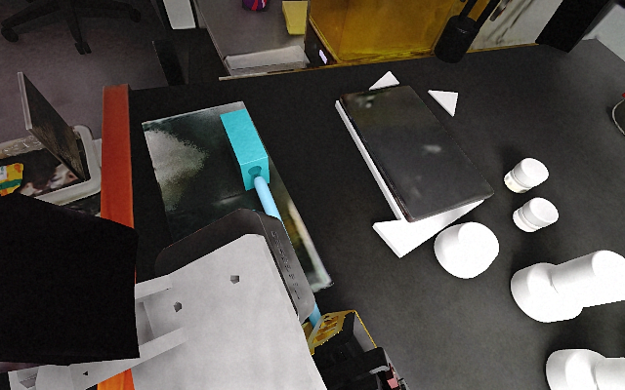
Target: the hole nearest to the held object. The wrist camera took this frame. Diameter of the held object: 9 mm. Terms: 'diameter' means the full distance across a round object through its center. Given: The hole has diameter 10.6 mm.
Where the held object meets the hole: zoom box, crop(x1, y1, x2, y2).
crop(200, 130, 300, 230)
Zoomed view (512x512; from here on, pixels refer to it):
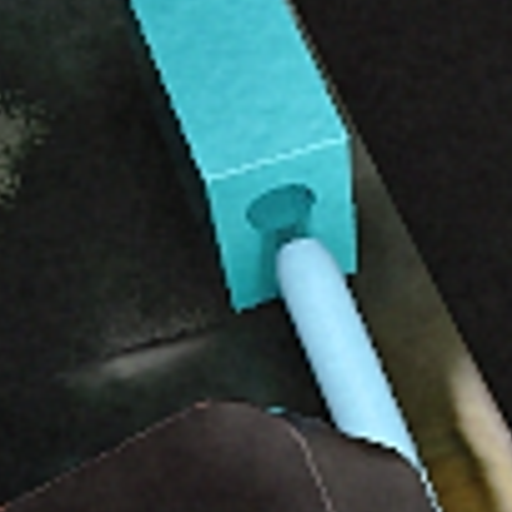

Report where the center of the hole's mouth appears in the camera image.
(281, 207)

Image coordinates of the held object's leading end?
(298, 250)

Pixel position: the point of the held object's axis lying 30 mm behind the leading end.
(372, 430)

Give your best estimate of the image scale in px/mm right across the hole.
6.9

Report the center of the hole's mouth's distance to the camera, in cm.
22.4 cm

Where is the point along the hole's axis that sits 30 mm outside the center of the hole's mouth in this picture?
(352, 374)

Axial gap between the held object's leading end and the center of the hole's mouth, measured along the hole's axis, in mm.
6.6 mm

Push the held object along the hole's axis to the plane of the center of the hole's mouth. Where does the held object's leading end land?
(282, 215)

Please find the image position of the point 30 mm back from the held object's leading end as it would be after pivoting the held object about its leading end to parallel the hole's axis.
(371, 420)

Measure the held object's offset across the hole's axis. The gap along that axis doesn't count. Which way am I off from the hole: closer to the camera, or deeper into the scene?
Deeper into the scene.

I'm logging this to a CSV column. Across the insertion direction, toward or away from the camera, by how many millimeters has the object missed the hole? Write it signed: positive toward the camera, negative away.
-2.3

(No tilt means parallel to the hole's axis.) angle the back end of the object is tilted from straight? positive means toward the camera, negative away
-6.8°

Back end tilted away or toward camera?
away
